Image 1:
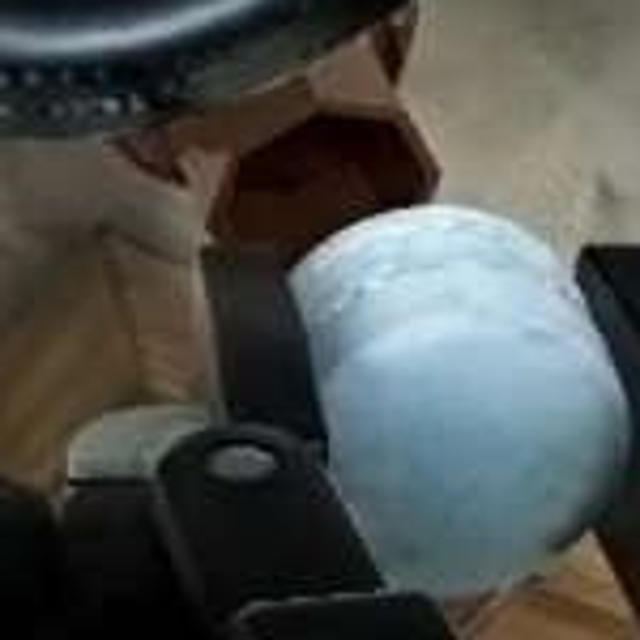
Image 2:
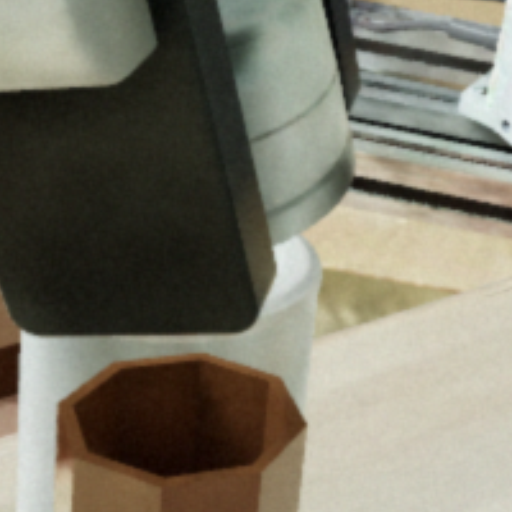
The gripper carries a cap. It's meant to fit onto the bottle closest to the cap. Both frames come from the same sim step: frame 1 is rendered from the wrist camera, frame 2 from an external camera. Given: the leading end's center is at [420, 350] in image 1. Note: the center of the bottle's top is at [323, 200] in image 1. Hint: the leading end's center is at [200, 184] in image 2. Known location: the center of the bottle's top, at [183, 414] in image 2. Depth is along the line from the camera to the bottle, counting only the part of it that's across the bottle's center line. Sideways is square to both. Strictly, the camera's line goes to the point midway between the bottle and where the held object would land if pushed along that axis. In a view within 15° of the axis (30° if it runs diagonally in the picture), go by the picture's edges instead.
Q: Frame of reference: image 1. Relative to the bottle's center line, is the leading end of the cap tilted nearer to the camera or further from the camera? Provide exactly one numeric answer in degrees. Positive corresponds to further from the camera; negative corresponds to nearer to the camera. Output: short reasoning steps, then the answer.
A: If it were straight, the cap would be seen about 45° from end-on
It's seen about 31° from end-on
Its rear end leans 45 - 31 = 14° nearer to the camera, so its leading end points further from the camera
Answer: 14

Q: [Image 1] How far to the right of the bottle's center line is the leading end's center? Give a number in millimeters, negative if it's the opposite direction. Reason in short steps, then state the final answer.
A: Leading end at [420, 350], bottle at [323, 200]
Gap along the axis ≈ 24.6 mm
Pushed straight on, it lands at [341, 194]
Its miss has a component of 18.9 px to the right
Scale that way ≈ 10.1 px/mm
Offset = 18.9 / 10.1 = 1.9 mm
Answer: 1.9

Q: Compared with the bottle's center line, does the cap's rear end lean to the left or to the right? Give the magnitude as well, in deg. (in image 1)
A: 3 degrees left
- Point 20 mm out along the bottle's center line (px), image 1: [384, 325]
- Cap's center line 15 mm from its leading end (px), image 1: [452, 438]
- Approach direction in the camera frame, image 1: [-0.20, -0.63, 0.75]
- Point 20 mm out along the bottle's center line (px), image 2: [196, 236]
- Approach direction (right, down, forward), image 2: [-0.17, 0.92, 0.36]
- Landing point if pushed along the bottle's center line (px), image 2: [184, 404]

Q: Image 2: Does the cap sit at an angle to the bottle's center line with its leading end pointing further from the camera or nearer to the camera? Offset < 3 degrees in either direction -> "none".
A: Further
